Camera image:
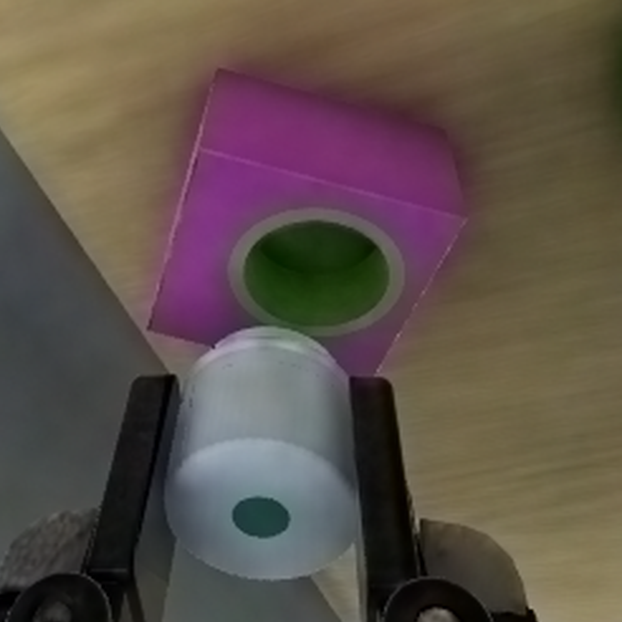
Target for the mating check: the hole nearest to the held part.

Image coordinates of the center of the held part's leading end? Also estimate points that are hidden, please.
(270, 382)
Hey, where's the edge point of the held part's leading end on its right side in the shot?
(341, 387)
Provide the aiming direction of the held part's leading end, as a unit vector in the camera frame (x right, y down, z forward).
[0.10, -0.45, 0.89]
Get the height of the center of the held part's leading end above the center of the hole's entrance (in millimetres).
32 mm
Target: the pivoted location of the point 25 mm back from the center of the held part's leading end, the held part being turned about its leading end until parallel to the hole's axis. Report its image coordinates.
(261, 513)
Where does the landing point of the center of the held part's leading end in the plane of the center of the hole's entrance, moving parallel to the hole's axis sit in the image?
(278, 260)
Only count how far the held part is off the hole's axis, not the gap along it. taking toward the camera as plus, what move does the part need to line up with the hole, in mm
-4 mm
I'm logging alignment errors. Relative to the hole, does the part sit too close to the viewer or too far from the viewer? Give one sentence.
It sits too close to the viewer.
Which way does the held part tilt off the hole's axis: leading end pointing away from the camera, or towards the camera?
away
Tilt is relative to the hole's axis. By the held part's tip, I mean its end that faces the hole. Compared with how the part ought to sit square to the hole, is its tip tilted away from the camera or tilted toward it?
Away from the camera
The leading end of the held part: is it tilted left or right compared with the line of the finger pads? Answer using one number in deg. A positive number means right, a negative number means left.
1
